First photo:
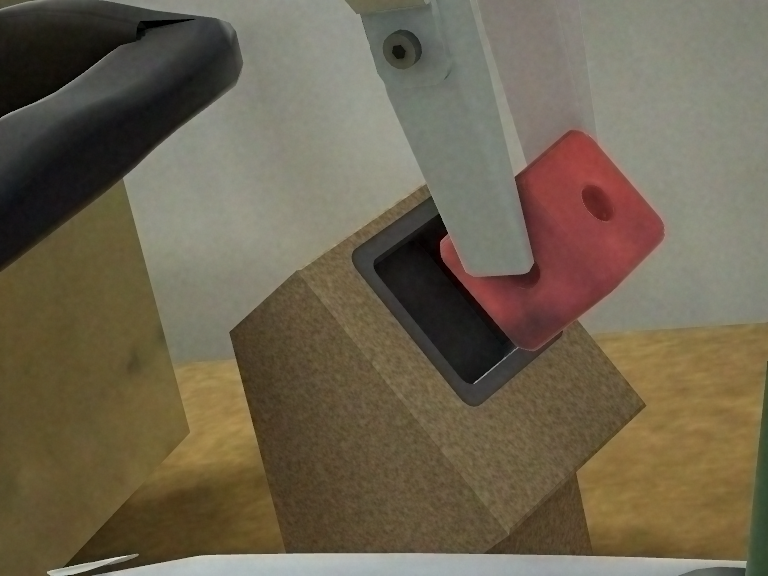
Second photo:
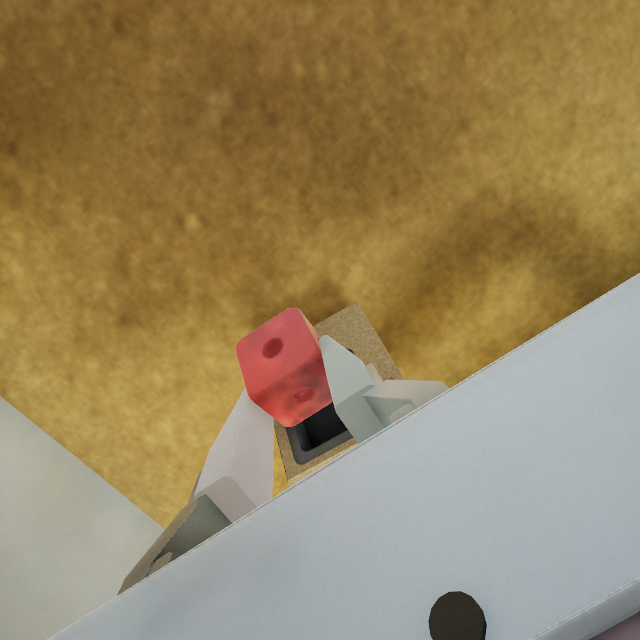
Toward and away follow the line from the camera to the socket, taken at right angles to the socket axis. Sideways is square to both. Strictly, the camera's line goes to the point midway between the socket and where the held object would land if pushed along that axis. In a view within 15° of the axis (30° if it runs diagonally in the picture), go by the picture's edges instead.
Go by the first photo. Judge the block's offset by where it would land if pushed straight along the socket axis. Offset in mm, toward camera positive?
-1.6 mm

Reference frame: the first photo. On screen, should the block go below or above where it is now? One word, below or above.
above

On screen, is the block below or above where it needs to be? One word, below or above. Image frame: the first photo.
below

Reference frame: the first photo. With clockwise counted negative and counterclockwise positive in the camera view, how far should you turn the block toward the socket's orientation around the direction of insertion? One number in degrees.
-3°
